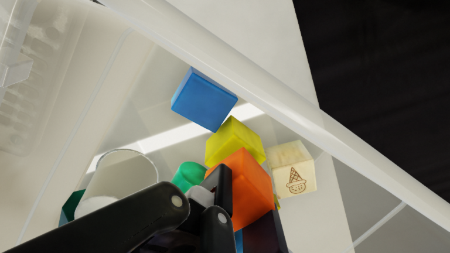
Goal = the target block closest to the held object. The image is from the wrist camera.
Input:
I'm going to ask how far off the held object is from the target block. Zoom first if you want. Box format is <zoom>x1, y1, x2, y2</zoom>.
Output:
<zoom>150, 110, 280, 240</zoom>
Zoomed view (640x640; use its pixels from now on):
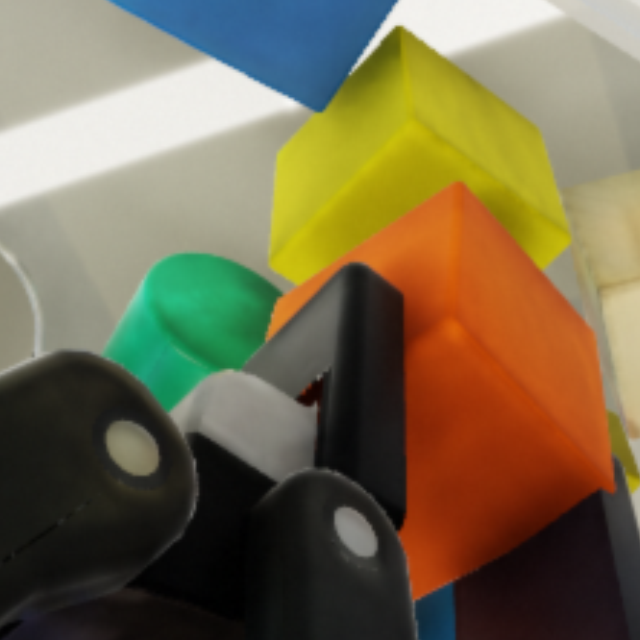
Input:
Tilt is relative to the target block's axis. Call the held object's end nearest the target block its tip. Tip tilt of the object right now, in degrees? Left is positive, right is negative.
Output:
-7.5°
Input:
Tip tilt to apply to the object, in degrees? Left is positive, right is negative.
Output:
+7.5°
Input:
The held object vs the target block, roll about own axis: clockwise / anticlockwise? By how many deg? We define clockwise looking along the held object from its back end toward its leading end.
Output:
Clockwise, 9.5°
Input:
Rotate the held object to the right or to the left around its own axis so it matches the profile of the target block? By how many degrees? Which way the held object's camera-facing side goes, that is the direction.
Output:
Left, 9.5°
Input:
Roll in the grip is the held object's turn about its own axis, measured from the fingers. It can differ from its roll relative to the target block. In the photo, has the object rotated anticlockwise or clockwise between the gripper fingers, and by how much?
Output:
It has rotated 8.9° clockwise between the fingers.
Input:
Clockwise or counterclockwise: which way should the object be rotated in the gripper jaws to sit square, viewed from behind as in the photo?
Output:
Counterclockwise
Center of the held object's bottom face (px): (435, 314)
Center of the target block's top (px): (423, 256)
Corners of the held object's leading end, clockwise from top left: (271, 298), (459, 173), (601, 331), (414, 439)
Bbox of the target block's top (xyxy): [266, 118, 579, 379]
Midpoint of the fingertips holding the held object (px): (434, 405)
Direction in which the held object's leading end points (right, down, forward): [0.07, -0.44, 0.89]
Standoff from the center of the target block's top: 13.0 mm
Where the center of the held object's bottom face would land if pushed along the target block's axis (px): (425, 255)
